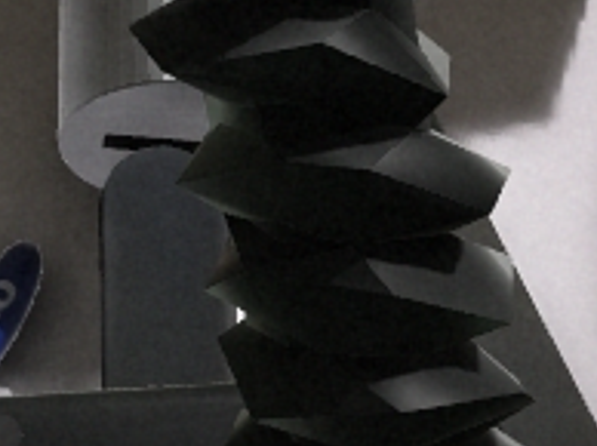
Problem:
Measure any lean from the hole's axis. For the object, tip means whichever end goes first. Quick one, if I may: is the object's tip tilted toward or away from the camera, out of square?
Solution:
Toward
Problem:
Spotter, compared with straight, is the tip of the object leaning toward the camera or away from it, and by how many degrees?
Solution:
Toward the camera, 8°
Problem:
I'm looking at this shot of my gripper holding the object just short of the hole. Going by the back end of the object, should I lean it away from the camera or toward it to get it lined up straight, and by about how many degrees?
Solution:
Toward the camera, 8°
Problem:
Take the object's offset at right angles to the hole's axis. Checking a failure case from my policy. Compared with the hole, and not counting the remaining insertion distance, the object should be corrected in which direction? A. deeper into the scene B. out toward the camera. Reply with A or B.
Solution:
A
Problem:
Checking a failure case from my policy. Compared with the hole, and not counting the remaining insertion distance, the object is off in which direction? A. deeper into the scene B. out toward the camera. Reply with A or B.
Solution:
B
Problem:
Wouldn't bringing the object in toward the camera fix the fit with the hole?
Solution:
No
